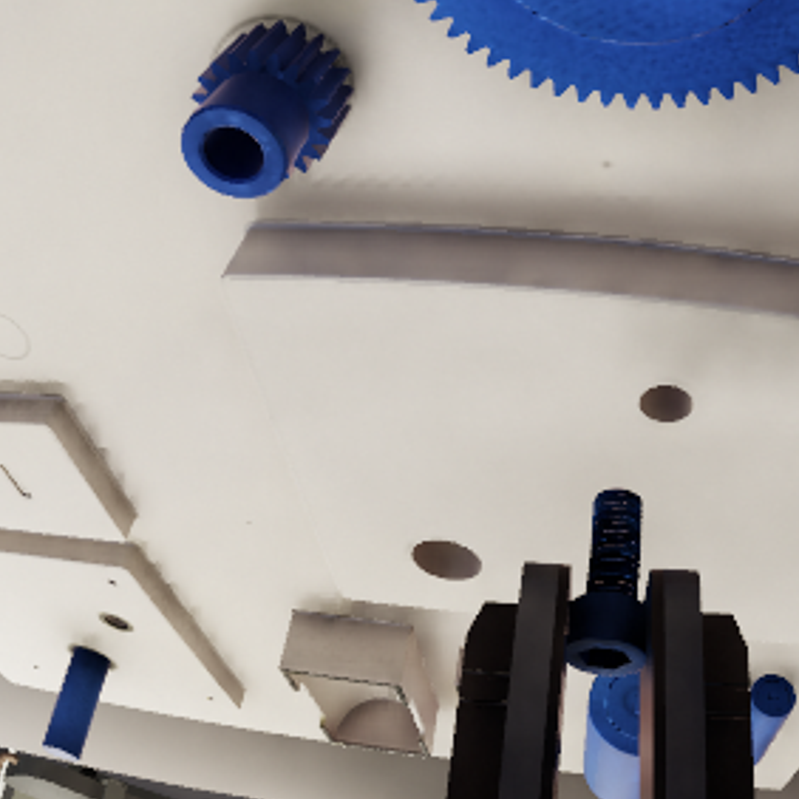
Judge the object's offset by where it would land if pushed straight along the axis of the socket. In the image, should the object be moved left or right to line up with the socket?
Right

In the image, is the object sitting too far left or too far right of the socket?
Left

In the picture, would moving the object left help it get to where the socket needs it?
No

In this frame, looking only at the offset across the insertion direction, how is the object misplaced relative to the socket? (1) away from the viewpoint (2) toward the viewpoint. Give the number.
1

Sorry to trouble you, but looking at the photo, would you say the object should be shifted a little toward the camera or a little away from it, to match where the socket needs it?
toward

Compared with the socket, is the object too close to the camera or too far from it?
Too far
